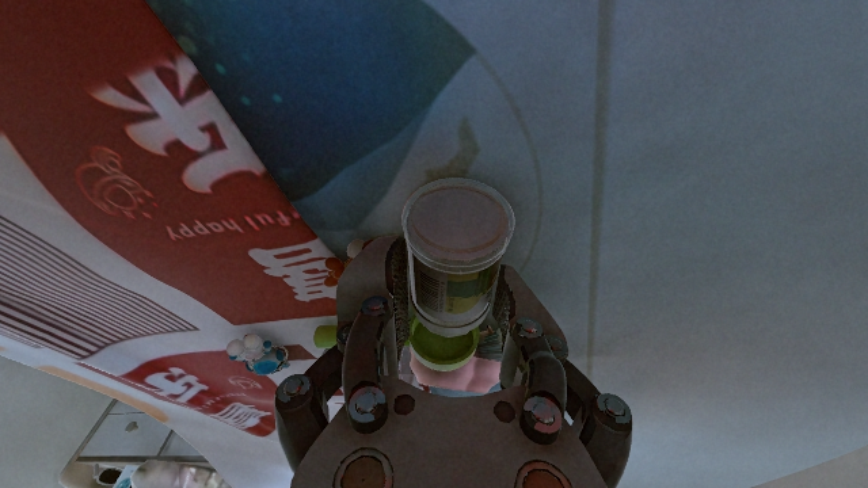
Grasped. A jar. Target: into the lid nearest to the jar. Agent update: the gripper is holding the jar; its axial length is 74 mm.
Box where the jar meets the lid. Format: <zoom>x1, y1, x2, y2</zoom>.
<zoom>270, 130, 580, 440</zoom>
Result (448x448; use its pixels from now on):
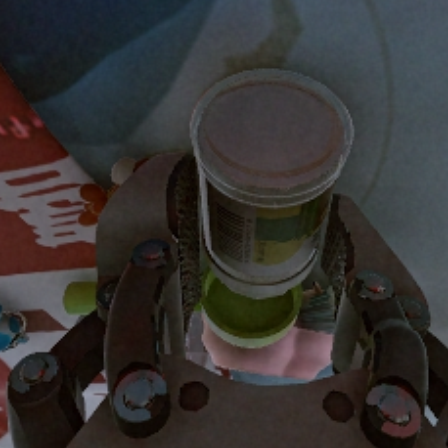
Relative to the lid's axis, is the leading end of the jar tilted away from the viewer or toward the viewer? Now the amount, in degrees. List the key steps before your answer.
If it were straight, the jar would be seen about 33° from end-on
It's seen about 27° from end-on
Its back end leans 33 - 27 = 6° toward the viewer, so its leading end points away from the viewer
Final answer: 6 deg away
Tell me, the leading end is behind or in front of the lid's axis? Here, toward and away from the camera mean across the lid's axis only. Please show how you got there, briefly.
Leading end at (258, 252), lid at (250, 288)
Gap along the axis ≈ 23.9 mm
Pushed straight in, it lands at (255, 284)
Its miss has a component of 5.0 px away from the viewer
Scale that way ≈ 2.14 px/mm
Offset = 5.0 / 2.14 = 2.3 mm
Final answer: Behind
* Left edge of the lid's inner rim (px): (205, 283)
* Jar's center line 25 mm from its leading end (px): (262, 219)
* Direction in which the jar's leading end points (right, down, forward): [-0.01, 0.61, 0.79]
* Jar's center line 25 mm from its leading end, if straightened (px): (262, 212)
